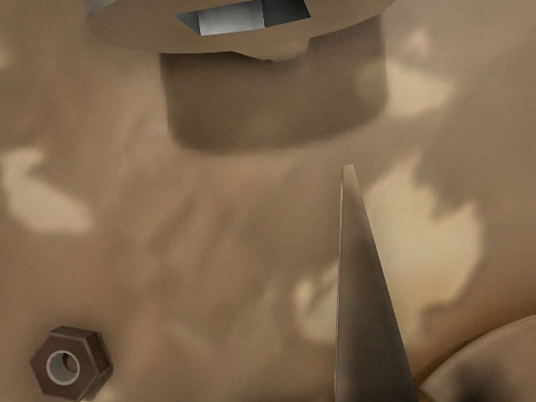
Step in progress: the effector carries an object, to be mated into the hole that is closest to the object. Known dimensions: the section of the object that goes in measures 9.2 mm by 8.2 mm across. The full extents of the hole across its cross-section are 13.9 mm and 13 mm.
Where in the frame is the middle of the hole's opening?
(246, 17)

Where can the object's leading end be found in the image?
(346, 164)

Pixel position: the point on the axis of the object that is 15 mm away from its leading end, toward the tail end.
(362, 291)

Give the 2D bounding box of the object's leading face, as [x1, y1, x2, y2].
[338, 163, 355, 165]

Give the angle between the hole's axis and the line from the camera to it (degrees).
76 deg

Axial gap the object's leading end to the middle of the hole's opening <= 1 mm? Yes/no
no

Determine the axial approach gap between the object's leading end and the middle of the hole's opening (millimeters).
18.2 mm

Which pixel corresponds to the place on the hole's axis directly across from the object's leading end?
(267, 174)

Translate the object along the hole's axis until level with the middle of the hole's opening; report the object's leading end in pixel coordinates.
(327, 5)

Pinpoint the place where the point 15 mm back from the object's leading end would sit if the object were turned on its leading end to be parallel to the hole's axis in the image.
(361, 291)

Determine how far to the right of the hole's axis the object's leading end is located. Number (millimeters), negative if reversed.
9.3

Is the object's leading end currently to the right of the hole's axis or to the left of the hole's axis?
right

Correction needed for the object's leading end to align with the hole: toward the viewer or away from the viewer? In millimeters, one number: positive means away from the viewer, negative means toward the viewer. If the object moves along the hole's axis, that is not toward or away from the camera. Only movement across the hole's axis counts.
0.1

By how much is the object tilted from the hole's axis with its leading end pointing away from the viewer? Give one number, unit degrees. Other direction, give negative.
-1

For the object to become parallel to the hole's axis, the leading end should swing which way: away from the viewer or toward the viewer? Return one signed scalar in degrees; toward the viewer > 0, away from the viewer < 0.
-1

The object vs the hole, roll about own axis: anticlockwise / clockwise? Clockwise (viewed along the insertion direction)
clockwise

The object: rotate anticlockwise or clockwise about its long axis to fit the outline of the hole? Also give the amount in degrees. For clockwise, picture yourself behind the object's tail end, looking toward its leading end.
anticlockwise, 5 deg

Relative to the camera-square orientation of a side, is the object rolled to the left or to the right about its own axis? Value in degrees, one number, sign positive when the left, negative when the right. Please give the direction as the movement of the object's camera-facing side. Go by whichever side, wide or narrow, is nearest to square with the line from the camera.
-3
